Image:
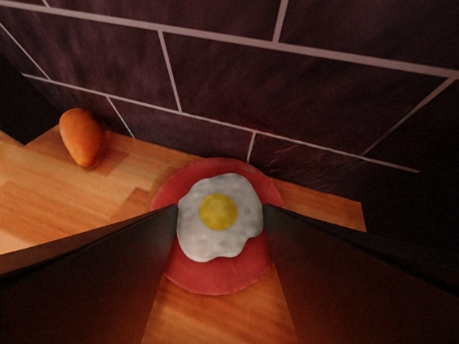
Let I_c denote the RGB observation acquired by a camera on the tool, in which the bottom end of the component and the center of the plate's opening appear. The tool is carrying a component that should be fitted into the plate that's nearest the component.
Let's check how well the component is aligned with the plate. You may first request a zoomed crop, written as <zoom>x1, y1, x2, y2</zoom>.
<zoom>70, 74, 340, 344</zoom>
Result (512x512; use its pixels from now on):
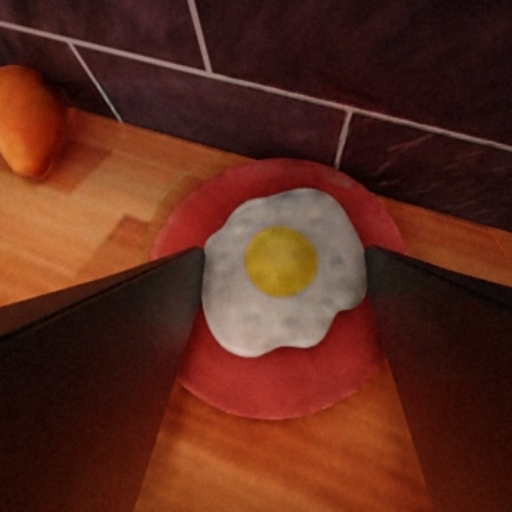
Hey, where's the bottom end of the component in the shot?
(283, 263)
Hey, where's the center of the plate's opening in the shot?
(284, 257)
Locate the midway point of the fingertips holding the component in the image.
(283, 254)
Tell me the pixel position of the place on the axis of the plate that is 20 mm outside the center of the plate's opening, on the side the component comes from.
(283, 234)
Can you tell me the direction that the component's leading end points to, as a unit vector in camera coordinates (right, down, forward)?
[-0.05, 0.43, 0.90]
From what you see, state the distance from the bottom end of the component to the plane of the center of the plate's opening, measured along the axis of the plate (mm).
5 mm
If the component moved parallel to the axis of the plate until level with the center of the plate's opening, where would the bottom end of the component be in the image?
(283, 267)
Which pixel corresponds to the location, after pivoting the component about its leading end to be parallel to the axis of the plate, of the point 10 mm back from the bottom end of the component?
(282, 253)
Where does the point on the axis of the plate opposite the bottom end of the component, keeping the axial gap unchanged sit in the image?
(283, 252)
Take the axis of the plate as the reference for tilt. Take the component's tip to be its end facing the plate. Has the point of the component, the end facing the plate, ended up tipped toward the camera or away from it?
Away from it
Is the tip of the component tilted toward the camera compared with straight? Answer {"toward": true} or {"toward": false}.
{"toward": false}
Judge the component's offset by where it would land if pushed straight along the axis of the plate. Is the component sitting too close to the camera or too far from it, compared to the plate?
Too close
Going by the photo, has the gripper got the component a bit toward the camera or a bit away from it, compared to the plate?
A bit toward the camera, 4 mm.
